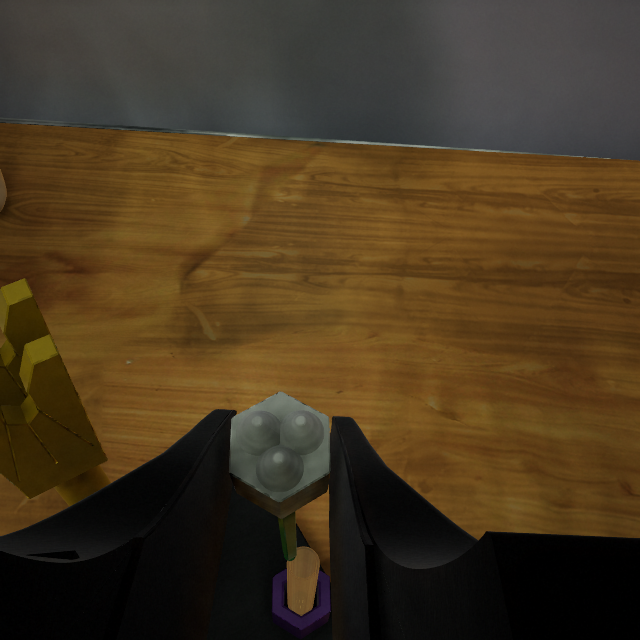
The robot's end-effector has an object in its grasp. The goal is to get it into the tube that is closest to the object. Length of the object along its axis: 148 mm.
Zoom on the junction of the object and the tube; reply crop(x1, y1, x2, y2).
crop(250, 500, 350, 600)
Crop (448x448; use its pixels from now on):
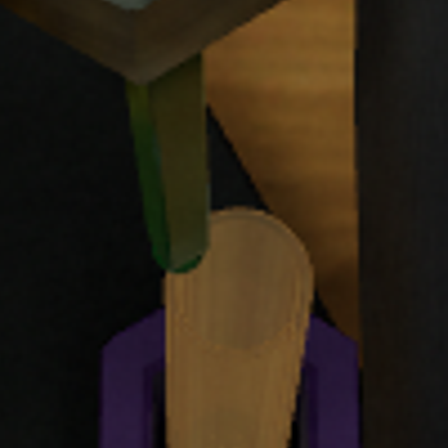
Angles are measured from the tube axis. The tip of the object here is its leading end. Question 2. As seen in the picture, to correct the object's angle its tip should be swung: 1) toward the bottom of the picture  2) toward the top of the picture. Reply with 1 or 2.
1
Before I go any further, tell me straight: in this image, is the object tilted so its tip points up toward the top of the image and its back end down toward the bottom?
Yes
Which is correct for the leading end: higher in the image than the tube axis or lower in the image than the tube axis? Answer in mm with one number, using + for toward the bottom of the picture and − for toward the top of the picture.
-2
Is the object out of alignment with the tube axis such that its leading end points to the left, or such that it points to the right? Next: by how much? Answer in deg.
1 deg right
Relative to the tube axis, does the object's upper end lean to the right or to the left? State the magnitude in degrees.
1 deg left
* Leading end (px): (179, 249)
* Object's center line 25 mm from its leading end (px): (175, 200)
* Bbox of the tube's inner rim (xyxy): [176, 219, 301, 348]
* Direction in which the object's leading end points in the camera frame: [-0.03, 0.47, 0.88]
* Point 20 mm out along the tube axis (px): (243, 217)
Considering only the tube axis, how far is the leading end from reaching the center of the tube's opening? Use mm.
Hard to tell from nearly end-on: about 0 to 24 mm. A side view would settle it.
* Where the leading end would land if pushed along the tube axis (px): (179, 253)
